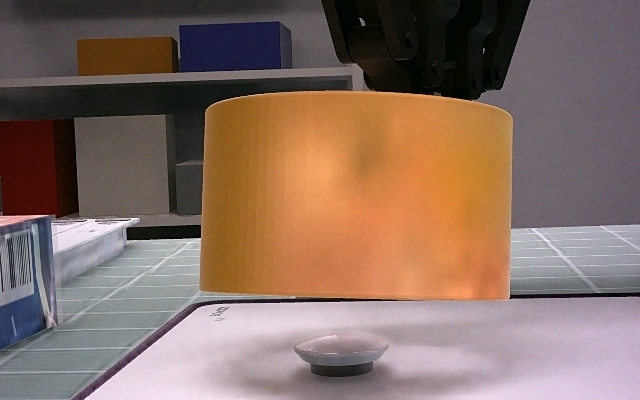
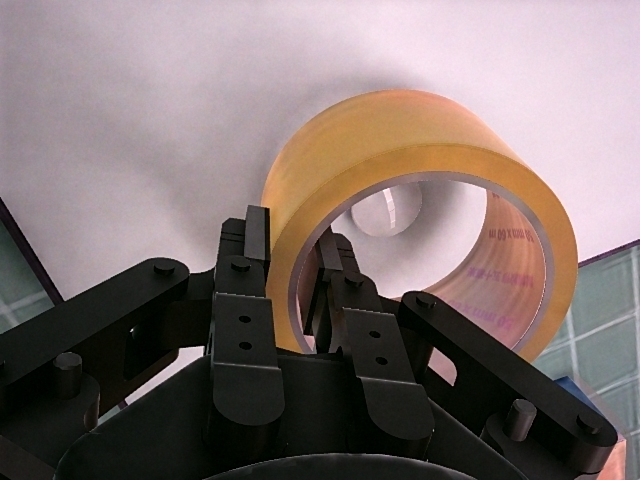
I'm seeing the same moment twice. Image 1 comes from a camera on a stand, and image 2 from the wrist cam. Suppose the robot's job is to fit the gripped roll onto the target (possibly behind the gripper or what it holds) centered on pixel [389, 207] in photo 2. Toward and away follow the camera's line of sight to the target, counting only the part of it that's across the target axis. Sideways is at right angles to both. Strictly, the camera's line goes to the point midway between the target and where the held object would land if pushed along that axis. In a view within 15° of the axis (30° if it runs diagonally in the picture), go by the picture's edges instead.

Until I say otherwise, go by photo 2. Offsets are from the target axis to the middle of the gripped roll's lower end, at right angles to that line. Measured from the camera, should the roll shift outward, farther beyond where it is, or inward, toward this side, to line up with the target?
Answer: Outward
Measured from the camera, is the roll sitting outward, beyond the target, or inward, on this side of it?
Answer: Inward
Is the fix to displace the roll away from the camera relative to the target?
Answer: Yes
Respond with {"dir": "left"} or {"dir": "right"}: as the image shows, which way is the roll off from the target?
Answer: {"dir": "left"}
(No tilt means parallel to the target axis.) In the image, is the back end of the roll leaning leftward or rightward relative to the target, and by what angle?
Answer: Leftward, 7°
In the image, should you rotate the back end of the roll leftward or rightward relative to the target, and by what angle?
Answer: Rightward, 7°
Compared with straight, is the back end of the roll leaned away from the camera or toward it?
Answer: Toward the camera
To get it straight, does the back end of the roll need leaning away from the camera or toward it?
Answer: Away from the camera
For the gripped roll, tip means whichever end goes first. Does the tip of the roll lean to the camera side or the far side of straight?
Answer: It leans to the far side, by 6°.
